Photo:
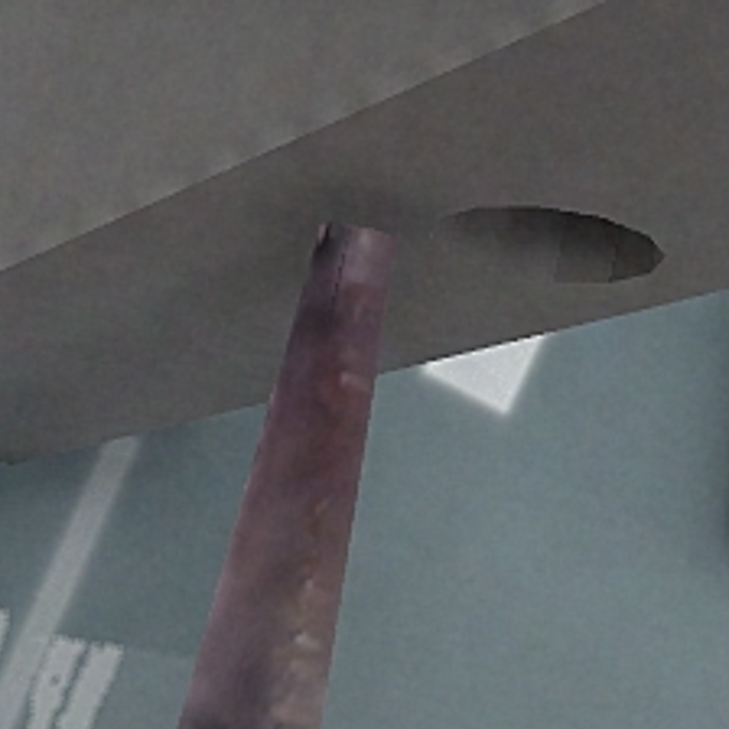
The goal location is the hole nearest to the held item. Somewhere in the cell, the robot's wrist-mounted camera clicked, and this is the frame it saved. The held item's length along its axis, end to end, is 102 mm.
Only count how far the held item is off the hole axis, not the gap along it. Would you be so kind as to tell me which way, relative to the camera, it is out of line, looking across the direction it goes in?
Toward the camera
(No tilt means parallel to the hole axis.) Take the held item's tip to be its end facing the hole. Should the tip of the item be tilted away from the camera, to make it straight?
Yes
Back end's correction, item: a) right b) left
a
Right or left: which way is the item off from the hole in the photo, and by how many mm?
Left, 9 mm
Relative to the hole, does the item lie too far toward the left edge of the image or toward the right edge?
It lies too far toward the left edge.
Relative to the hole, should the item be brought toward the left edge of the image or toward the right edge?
It should be brought toward the right edge.
